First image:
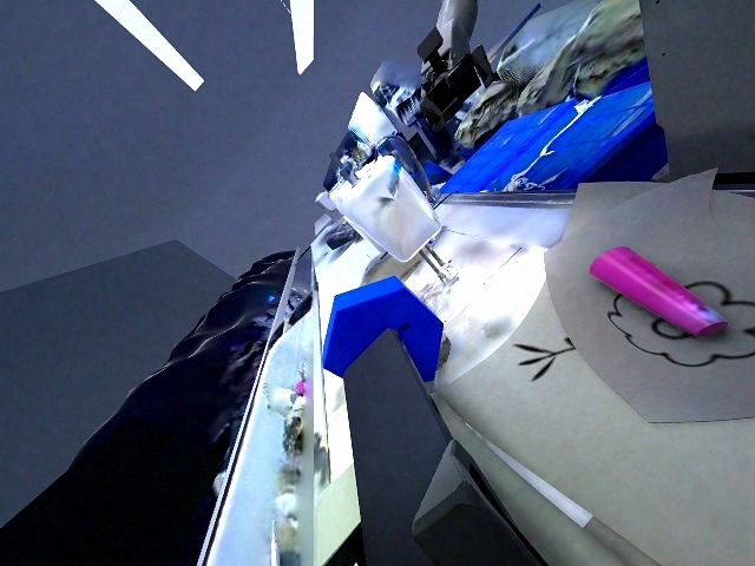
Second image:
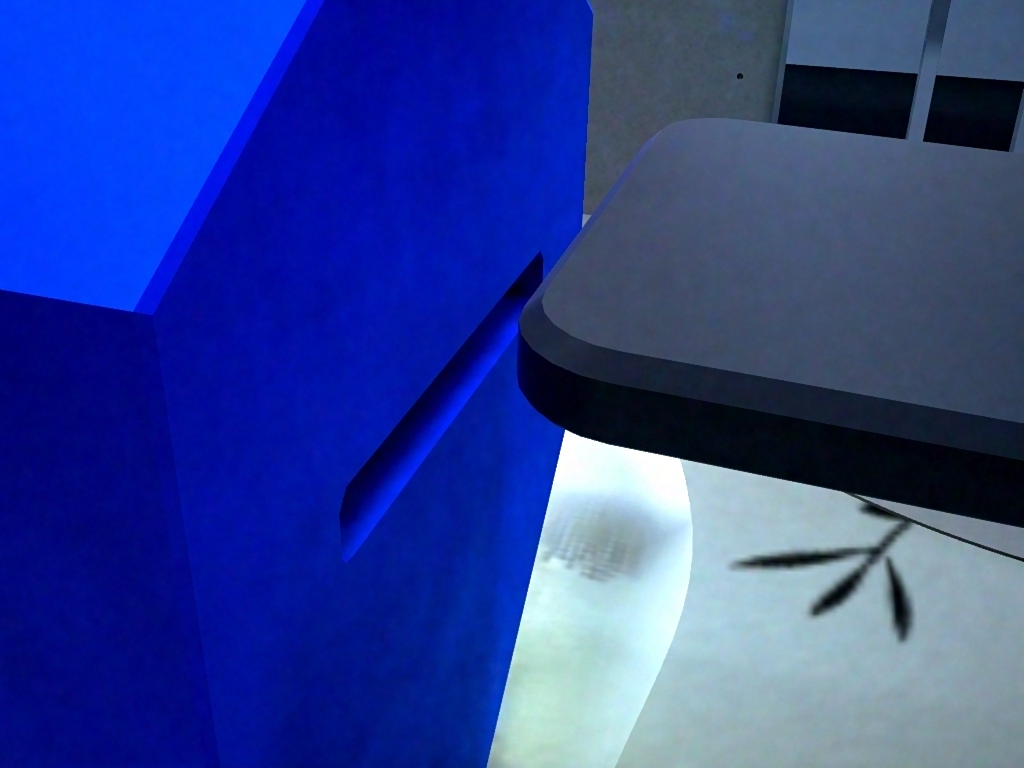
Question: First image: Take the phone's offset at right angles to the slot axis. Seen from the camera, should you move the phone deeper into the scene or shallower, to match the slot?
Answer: Deeper
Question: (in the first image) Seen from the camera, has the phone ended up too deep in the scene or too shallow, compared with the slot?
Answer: Too shallow
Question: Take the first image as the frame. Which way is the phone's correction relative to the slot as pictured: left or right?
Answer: Right
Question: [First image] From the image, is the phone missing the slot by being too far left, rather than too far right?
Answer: Yes
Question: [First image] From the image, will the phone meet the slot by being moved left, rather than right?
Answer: No
